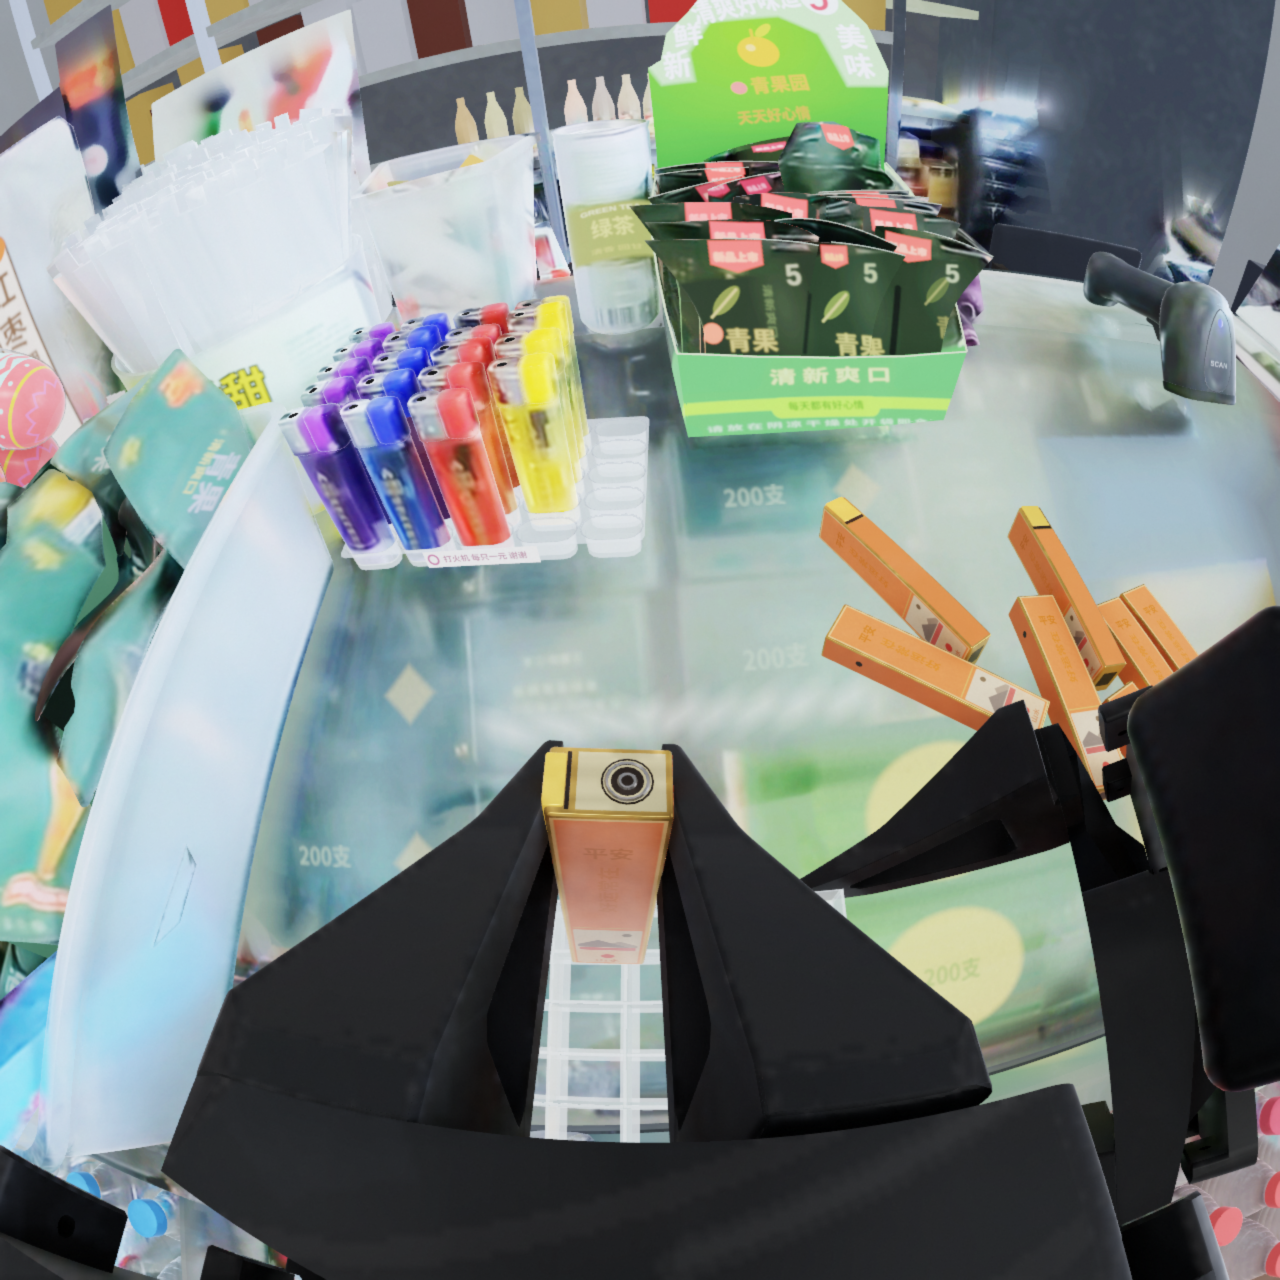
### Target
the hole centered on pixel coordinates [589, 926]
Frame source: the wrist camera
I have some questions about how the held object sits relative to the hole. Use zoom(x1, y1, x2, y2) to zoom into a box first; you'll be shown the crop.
zoom(460, 780, 720, 1040)
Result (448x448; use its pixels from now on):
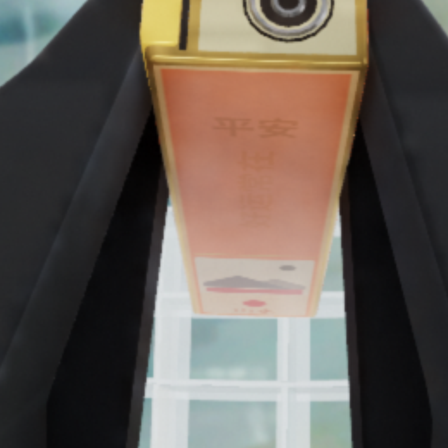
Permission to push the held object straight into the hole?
Not yet. Swing the held object's back end 7° to the left and 6° toward the bottom of the picture, pivoting on its leading end. Move the held object 6.6 mm to the left and 6.6 mm toward the top of the picture. Then slide it straight in.
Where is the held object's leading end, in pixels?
(255,280)
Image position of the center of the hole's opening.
(222,252)
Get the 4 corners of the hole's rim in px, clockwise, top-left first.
(165,213), (281,211), (282,291), (163,292)
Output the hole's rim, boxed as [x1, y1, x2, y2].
[163, 211, 282, 292]
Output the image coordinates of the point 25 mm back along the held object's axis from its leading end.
(255,226)
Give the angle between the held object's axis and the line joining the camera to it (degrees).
16
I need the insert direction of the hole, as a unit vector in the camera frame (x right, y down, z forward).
[0.08, 0.59, 0.80]
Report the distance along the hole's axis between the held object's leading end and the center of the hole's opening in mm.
Unclear from nearly end-on: roughly 6 to 25 mm. A look from the side would help.
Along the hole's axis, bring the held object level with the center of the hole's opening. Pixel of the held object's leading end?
(265,293)
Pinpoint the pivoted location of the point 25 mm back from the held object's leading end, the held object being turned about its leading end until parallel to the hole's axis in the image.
(229,244)
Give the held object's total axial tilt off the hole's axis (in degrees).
9
